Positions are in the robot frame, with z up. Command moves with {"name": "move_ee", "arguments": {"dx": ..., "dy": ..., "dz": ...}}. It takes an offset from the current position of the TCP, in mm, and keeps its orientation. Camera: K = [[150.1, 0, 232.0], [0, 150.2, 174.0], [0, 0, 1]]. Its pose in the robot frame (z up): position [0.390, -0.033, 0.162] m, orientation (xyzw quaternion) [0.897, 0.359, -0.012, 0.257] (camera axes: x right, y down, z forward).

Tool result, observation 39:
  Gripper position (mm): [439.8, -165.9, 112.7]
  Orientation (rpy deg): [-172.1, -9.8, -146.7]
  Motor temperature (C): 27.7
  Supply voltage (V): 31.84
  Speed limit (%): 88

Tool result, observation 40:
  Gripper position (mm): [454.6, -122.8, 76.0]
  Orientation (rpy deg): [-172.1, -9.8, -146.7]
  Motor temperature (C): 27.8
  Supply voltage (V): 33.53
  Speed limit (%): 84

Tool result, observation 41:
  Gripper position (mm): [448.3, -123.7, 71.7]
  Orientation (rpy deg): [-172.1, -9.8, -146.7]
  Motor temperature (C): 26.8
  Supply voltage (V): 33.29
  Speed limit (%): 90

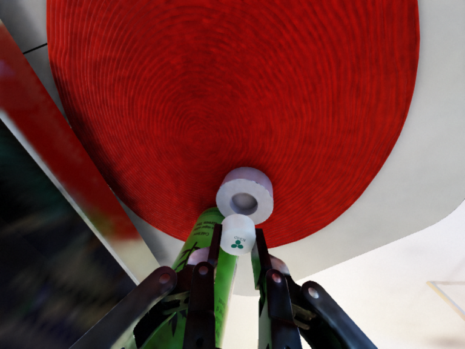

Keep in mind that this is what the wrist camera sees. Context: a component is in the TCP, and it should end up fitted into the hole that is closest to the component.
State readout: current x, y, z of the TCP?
[448.3, -123.7, 71.7]
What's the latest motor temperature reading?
26.8 C
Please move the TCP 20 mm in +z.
{"name": "move_ee", "arguments": {"dx": 0.0, "dy": 0.0, "dz": 20.0}}
